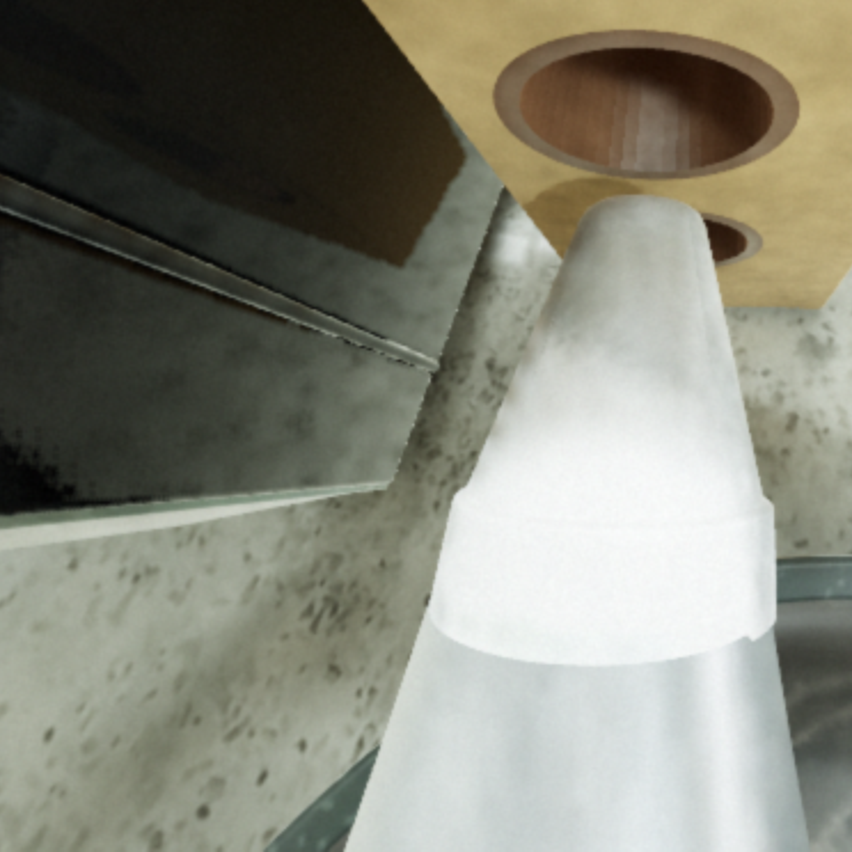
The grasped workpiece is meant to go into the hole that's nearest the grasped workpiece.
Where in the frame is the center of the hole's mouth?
(647, 119)

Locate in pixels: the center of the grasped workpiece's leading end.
(645, 206)

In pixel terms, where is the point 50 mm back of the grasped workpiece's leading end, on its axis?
(608, 626)

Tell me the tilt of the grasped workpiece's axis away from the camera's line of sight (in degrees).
74°

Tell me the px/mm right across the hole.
6.9

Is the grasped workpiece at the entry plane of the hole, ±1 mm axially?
No

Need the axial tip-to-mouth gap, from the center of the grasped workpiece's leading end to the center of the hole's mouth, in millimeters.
9.2 mm

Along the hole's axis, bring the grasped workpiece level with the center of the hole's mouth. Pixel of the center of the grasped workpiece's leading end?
(649, 152)

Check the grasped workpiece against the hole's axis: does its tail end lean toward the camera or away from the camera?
Away

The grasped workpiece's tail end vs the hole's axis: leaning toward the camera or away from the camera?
Away

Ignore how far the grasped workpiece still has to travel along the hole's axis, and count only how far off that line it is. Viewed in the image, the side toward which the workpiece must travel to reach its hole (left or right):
Left

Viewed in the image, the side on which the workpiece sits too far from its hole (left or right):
Right

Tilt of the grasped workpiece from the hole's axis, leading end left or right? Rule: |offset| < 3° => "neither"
neither

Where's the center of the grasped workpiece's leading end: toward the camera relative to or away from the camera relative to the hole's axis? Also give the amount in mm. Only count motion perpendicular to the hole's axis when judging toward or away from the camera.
Away, 10.4 mm

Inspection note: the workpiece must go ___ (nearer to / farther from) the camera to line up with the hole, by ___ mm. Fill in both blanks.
Nearer to, 10.4 mm
